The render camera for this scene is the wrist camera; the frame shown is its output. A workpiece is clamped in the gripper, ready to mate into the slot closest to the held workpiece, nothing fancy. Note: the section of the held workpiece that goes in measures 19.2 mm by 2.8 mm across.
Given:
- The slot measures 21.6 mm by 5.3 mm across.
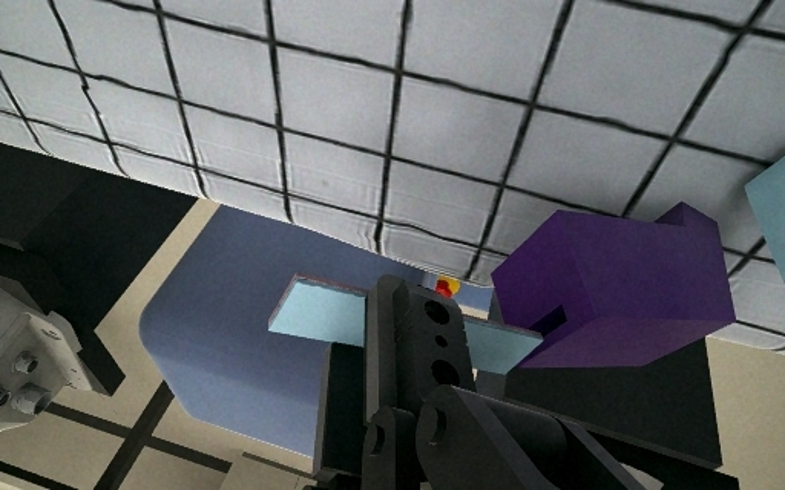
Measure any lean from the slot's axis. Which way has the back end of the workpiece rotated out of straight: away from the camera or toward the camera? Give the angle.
Toward the camera, 5.4°

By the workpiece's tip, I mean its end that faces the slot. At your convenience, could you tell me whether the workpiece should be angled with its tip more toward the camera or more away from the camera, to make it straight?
Toward

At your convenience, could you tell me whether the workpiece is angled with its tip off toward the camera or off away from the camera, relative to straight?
Away

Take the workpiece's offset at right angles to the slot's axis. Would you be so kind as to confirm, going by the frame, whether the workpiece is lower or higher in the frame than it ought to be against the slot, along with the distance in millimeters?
Lower, 8.0 mm

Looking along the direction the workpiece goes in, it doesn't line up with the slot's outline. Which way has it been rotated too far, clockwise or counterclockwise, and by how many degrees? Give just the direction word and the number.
counterclockwise 12.5

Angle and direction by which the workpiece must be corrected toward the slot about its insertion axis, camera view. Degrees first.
12.5° clockwise

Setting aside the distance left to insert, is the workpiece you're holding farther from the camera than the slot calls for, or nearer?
Farther

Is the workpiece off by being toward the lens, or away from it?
Away from the lens, 3.4 mm.

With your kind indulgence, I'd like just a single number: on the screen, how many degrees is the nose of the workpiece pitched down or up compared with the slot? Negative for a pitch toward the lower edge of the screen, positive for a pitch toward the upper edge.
-9.5°
